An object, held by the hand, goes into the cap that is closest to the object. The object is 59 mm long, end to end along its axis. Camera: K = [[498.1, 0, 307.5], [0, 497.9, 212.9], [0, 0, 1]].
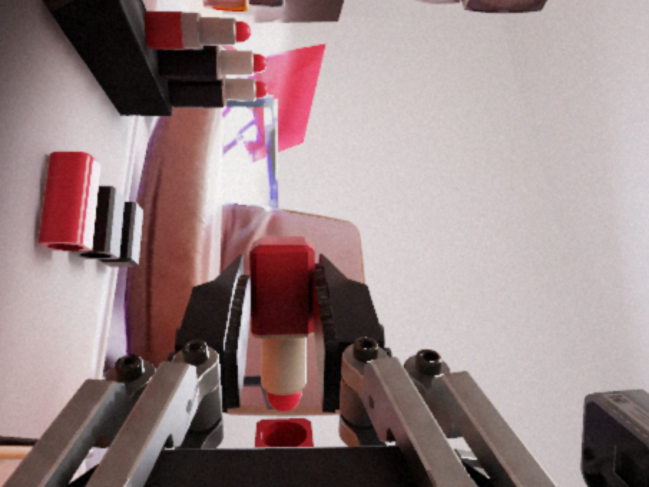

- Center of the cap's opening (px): (284, 434)
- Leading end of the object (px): (284, 408)
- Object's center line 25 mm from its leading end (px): (283, 339)
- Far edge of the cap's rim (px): (284, 421)
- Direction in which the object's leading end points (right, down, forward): [0.00, 0.99, 0.13]
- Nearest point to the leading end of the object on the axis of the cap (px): (283, 401)
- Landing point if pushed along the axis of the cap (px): (284, 442)
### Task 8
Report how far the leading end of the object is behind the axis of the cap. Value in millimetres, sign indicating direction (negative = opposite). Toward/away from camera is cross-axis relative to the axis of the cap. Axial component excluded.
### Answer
-4.4
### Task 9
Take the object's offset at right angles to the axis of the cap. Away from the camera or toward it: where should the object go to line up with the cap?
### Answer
Away from it
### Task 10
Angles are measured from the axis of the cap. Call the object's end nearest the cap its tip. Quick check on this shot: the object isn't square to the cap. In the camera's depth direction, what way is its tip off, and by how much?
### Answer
Toward the camera, 1.7°
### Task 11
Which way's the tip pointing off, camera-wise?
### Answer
Toward the camera.
